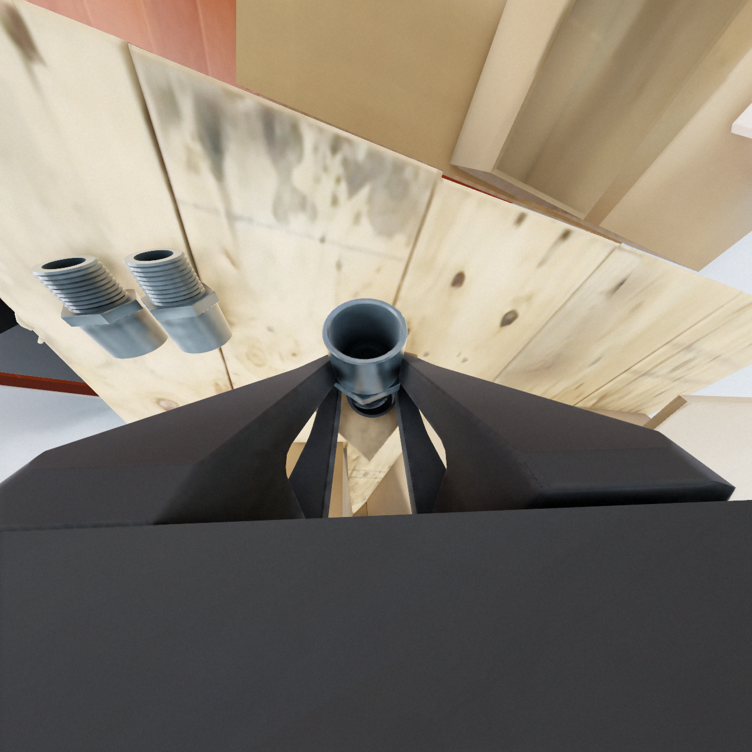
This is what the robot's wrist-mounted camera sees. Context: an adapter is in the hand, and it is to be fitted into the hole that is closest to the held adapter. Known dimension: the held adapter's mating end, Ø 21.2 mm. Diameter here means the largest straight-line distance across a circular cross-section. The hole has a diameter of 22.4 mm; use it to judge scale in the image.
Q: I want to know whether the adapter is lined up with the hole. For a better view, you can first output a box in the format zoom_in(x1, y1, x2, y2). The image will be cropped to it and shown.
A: zoom_in(320, 300, 450, 430)
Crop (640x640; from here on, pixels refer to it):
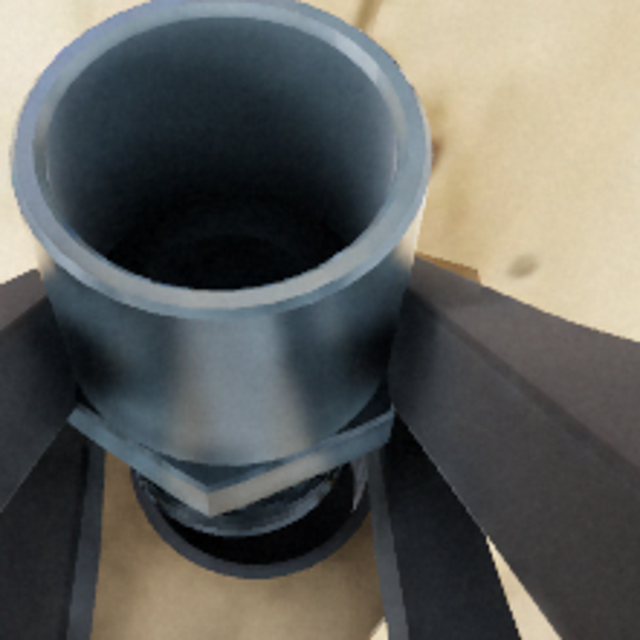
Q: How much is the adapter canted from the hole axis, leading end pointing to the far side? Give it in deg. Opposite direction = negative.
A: -9
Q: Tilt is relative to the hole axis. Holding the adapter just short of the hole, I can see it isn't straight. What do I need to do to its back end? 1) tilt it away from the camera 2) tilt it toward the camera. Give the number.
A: 2
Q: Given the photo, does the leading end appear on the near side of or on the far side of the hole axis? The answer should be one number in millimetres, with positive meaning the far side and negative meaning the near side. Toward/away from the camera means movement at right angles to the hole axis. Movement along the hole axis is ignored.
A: +0.1
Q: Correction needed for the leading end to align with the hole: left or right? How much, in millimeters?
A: right, 1.8 mm
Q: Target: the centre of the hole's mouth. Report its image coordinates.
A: (256, 451)
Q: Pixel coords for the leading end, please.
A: (237, 436)
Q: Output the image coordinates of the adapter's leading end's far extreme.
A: (237, 341)
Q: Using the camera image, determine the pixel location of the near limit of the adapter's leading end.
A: (238, 539)
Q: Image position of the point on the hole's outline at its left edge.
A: (142, 453)
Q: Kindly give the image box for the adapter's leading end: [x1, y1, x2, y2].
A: [128, 342, 346, 539]
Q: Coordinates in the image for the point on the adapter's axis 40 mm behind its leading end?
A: (222, 159)
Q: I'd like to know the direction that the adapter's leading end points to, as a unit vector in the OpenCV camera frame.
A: [-0.01, 0.48, 0.88]
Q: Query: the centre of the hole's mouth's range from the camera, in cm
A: 10.8 cm
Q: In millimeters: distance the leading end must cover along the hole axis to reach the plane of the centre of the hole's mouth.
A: 5.4 mm
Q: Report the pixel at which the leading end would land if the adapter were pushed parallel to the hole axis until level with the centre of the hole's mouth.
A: (238, 451)
